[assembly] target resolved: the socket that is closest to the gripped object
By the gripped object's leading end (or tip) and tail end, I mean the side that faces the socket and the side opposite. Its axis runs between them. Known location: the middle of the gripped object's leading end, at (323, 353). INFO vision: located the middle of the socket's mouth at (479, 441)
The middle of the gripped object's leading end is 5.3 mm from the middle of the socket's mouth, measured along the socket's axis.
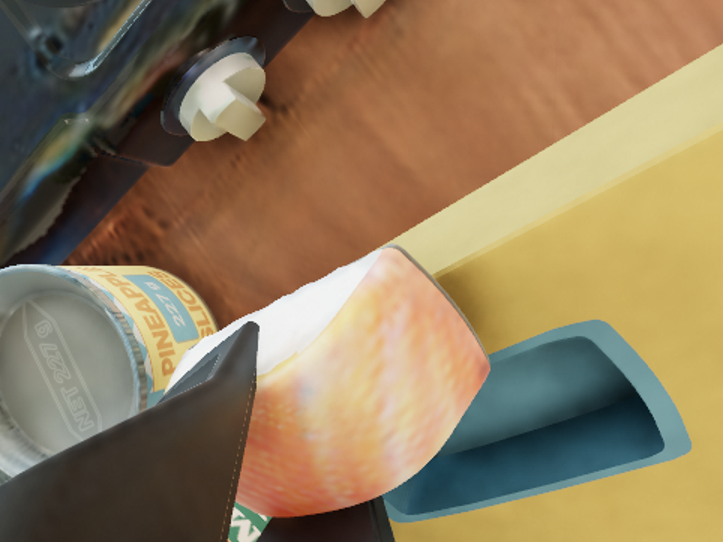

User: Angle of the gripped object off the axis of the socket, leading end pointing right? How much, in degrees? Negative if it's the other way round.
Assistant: 3
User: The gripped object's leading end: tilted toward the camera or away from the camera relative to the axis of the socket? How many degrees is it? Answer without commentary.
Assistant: Toward, 4°
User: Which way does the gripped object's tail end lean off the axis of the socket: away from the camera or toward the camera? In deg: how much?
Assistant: Away, 4°
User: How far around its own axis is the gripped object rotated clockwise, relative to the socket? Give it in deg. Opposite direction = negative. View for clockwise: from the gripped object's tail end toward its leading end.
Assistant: 1
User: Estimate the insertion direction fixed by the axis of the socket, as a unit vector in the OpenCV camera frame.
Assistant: [0.35, -0.68, 0.64]
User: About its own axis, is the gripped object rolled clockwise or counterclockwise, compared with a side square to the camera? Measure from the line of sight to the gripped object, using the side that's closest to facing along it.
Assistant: Clockwise
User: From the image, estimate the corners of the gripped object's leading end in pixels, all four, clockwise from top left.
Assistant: (183, 348), (403, 231), (503, 360), (270, 435)
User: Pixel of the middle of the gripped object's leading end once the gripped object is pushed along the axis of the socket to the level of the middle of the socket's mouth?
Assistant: (332, 336)
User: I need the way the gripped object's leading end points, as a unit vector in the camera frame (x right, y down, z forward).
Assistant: [0.41, -0.71, 0.57]
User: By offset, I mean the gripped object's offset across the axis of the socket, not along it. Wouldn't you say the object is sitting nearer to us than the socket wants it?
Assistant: Yes
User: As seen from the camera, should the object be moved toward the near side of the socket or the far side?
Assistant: far
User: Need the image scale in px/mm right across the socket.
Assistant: 5.3
